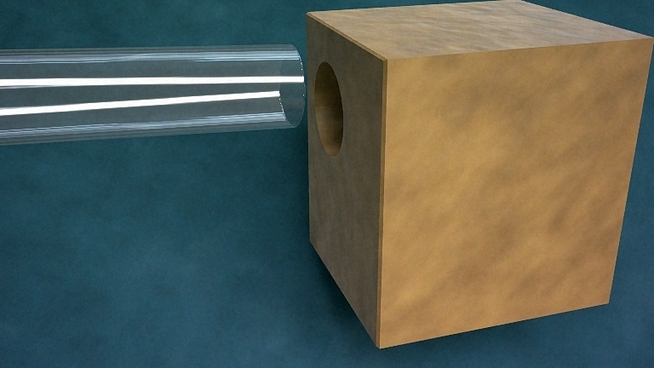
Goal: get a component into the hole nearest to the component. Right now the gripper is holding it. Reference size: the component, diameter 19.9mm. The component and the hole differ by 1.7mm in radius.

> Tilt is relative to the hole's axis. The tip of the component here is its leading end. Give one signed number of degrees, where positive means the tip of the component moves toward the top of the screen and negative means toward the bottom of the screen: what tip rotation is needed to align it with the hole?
3
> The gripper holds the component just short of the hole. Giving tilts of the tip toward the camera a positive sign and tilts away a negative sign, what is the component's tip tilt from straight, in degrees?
-4°
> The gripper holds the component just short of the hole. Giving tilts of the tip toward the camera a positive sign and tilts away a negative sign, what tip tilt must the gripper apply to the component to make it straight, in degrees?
+4°
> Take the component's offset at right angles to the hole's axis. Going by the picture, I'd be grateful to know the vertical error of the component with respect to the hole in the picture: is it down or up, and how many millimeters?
Up, 6.5 mm
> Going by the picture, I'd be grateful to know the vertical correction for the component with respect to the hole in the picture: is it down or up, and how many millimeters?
Down, 6.5 mm
